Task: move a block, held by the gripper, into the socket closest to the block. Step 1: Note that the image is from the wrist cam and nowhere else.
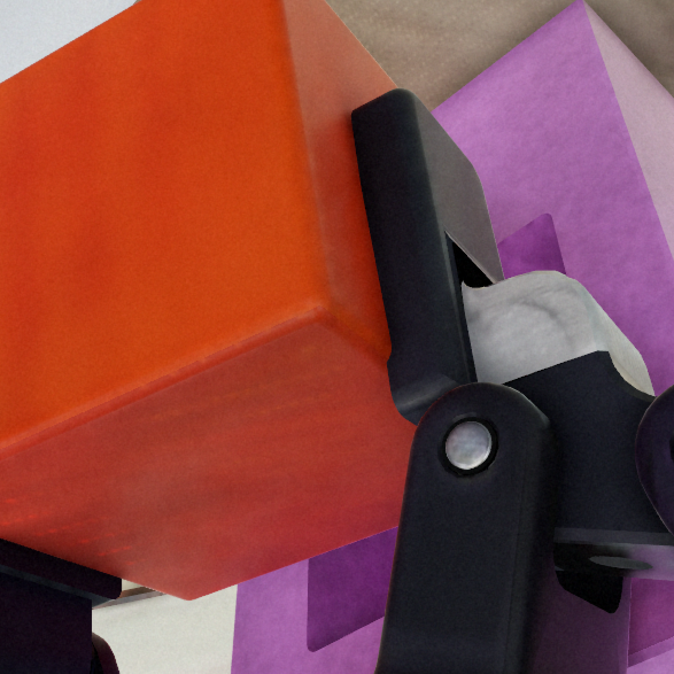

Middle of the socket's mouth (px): (435, 419)
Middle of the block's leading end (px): (330, 367)
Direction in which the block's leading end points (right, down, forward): [0.49, 0.45, 0.75]
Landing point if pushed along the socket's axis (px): (429, 433)
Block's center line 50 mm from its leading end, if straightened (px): (30, 168)

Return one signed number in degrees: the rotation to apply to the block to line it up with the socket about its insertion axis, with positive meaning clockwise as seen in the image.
-2

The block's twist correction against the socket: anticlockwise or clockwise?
The twist correction is anticlockwise.

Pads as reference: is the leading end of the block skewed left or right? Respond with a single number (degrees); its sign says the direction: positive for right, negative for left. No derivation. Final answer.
0

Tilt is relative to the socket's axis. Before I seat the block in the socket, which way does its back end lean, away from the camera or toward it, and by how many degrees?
Toward the camera, by 19 degrees.

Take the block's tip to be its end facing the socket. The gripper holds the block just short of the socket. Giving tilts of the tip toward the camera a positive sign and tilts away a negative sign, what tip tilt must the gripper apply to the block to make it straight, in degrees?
+19°

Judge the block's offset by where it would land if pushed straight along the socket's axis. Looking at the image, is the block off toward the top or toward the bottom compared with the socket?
It's off toward the bottom of the image.

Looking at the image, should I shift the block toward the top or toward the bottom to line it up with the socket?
Shift it toward the top of the image.
